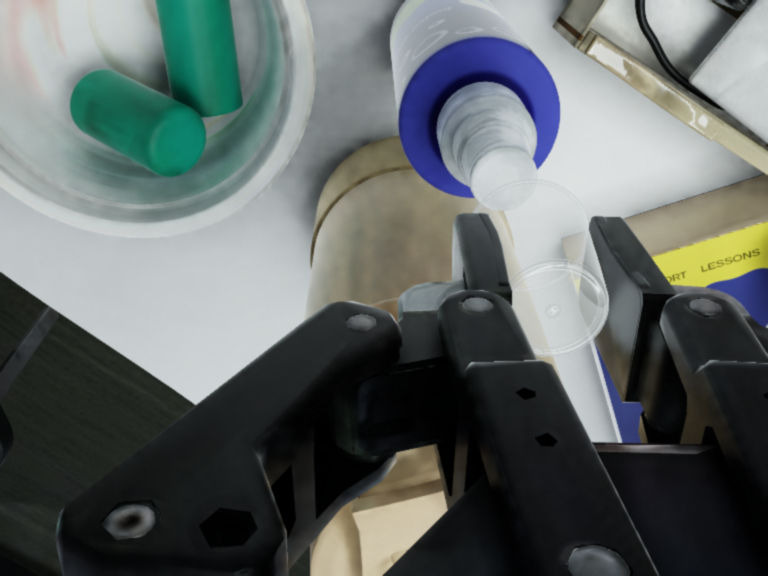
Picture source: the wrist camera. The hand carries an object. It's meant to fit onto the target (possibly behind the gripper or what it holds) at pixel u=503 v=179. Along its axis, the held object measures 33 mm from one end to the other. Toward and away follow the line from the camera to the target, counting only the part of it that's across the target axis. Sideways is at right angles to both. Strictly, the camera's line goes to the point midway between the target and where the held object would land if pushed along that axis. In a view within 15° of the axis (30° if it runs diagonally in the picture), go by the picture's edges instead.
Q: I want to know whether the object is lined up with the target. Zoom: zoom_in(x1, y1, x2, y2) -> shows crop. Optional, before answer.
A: zoom_in(440, 100, 690, 350)
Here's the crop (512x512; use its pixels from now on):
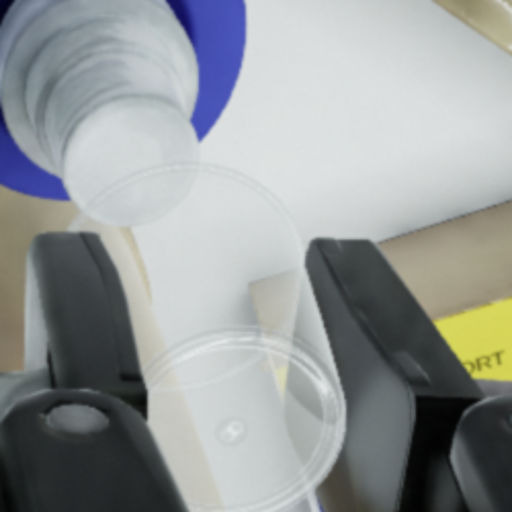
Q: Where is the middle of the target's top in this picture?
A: [130, 162]
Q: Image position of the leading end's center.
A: [177, 279]
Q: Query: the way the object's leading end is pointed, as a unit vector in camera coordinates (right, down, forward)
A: [0.00, -0.48, 0.88]
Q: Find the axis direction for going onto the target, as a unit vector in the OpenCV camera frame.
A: [-0.01, -0.46, 0.89]
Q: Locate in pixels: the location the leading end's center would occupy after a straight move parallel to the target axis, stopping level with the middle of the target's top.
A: [136, 180]
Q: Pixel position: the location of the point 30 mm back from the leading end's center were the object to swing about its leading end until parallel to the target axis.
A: [231, 410]
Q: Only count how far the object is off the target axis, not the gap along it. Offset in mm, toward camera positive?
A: -2 mm
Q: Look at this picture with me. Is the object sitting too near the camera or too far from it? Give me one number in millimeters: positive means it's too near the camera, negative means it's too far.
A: -2 mm
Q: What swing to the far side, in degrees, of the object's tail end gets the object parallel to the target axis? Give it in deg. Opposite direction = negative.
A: -1
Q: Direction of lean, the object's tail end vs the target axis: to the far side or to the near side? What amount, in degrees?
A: far side, 1°
